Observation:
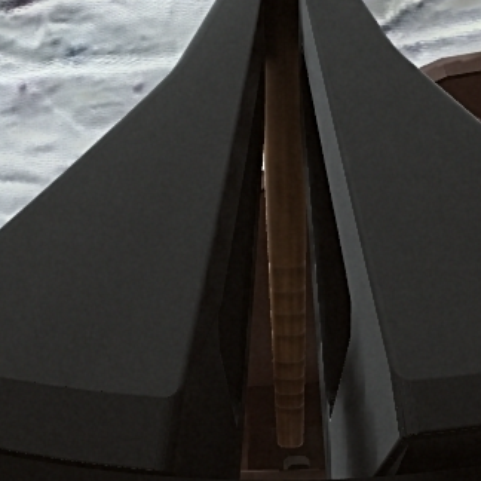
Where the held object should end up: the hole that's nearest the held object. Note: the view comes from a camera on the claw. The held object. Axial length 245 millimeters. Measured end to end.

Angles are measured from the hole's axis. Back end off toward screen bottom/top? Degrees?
Toward screen top, 8°
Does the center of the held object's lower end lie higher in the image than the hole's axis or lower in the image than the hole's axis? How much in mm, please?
Higher, 1.6 mm
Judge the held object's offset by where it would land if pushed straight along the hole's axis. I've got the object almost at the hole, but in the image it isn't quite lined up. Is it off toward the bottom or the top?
top
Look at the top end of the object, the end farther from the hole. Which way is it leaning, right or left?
Right
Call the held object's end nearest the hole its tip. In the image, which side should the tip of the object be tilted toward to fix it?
Right
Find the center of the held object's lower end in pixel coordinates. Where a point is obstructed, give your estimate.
(290, 437)
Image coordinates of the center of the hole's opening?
(296, 466)
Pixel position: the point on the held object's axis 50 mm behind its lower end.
(288, 362)
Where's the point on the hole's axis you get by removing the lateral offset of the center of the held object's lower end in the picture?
(288, 442)
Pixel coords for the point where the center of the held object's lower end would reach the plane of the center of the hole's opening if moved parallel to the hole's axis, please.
(298, 462)
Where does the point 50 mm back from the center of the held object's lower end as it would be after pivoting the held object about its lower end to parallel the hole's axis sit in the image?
(274, 387)
